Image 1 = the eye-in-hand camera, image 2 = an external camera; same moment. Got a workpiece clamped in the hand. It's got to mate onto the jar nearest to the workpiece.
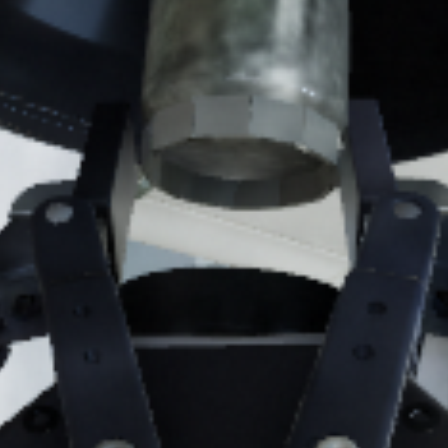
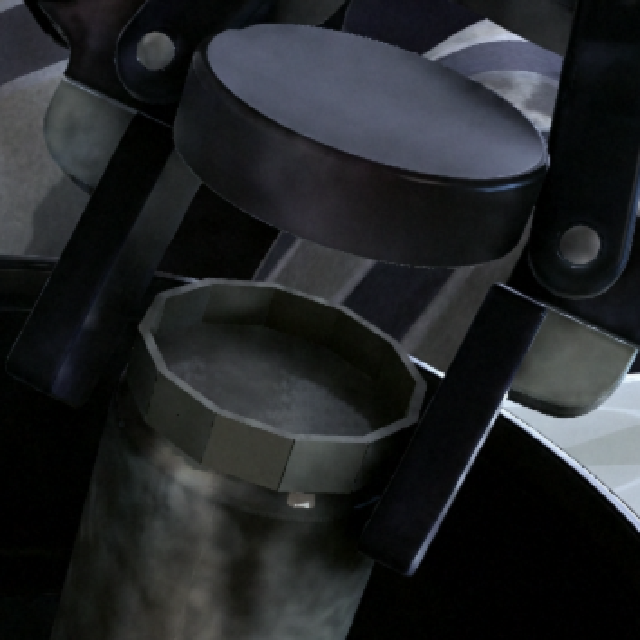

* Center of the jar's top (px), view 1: (241, 176)
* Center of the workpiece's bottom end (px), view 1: (235, 305)
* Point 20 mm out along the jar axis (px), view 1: (235, 277)
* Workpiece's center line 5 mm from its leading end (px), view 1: (233, 331)
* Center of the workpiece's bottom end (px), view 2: (346, 178)
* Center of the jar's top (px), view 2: (284, 355)
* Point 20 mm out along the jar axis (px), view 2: (327, 221)
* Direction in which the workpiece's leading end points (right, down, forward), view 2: [-0.24, 0.82, 0.52]
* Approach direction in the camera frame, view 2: [-0.21, 0.81, 0.55]
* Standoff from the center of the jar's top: 26 mm
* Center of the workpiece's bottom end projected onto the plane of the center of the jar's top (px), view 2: (290, 352)
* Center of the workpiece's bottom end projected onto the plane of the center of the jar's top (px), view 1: (242, 173)
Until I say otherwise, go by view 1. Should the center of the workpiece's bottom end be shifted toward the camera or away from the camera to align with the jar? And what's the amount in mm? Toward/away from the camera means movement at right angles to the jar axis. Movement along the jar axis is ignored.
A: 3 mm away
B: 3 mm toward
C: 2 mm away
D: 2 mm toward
C
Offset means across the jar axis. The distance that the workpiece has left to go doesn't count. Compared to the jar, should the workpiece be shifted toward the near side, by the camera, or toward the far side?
Toward the far side, 2 mm.
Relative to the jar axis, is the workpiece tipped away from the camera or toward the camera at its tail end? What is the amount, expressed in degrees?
Toward, 2°
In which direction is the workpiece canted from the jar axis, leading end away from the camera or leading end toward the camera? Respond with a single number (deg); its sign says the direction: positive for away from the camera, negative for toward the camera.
2
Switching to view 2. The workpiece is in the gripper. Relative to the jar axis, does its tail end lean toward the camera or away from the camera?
Away
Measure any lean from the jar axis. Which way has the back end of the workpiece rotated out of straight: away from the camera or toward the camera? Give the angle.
Away from the camera, 2°
